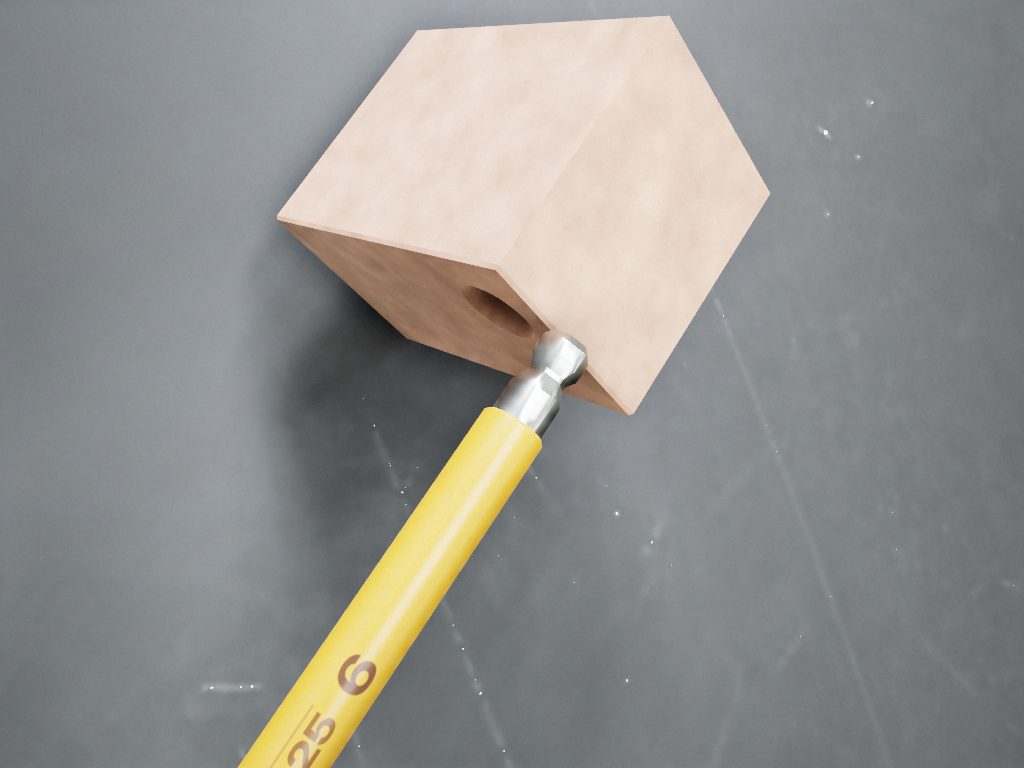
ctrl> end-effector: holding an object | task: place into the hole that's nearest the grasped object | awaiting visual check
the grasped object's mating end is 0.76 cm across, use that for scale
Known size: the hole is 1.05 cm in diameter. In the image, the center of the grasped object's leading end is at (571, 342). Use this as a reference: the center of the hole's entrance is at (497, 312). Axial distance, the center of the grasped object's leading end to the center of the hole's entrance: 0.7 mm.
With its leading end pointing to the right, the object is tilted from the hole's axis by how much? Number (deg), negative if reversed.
1
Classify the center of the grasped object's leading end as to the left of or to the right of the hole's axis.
right
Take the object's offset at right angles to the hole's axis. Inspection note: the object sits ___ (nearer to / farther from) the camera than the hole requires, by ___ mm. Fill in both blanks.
Nearer to, 9.0 mm
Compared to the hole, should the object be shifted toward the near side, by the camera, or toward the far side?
Toward the far side, 9.0 mm.
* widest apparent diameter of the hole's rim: 86 px
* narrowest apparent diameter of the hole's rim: 23 px
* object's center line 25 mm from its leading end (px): (445, 527)
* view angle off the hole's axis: 74 degrees
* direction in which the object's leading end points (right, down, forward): [0.55, -0.80, 0.25]
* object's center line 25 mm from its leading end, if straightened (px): (448, 530)
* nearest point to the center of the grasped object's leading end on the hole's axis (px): (494, 316)
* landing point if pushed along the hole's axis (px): (574, 337)
